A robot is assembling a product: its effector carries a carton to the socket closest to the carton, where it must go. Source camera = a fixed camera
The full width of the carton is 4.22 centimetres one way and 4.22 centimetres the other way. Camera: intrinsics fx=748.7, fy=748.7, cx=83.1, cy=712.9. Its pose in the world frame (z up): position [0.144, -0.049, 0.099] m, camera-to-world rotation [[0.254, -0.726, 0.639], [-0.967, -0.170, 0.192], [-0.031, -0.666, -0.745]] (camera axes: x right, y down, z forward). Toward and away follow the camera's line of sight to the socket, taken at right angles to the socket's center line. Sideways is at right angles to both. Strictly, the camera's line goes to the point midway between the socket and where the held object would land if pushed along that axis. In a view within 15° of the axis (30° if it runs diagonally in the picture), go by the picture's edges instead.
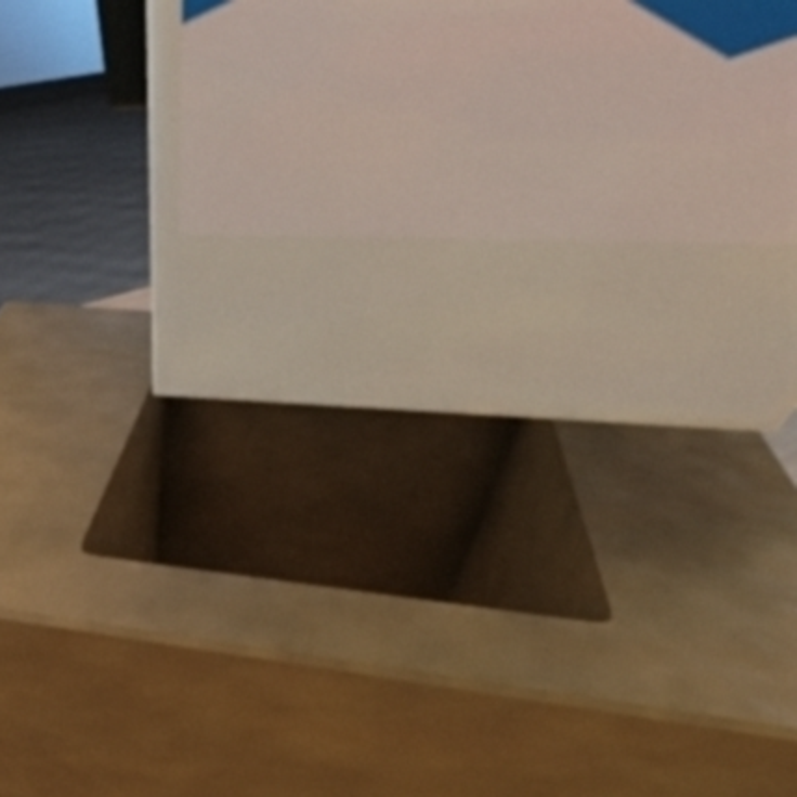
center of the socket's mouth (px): [338, 455]
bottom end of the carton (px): [436, 264]
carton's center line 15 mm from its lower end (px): [502, 38]
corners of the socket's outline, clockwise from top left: [166, 350], [540, 378], [615, 625], [76, 553]
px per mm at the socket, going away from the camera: 5.0
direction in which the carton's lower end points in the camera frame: [0.09, 0.54, 0.84]
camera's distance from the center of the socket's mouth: 8.5 cm
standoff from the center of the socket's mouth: 17 mm
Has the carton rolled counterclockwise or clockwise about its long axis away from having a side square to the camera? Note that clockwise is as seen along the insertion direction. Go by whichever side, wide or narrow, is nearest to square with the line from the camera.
counterclockwise
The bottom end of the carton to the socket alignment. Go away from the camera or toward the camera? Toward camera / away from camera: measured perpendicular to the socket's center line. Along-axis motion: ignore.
toward
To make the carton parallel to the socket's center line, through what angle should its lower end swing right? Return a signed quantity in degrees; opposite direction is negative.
0
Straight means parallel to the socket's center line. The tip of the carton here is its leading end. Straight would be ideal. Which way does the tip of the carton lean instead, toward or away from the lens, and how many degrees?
Away from the lens, 10°
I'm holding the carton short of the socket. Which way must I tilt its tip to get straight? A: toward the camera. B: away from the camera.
A
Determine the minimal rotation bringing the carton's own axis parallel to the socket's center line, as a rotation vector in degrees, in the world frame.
[1, 10, 0]
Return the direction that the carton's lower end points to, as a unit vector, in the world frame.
[0.17, -0.02, -0.99]
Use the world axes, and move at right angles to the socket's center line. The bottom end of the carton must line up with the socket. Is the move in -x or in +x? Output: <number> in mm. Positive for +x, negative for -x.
-3
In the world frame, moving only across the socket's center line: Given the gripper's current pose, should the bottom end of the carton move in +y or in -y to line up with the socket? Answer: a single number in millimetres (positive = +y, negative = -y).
4
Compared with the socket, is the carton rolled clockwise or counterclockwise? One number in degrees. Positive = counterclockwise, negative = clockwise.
1
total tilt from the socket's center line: 10°
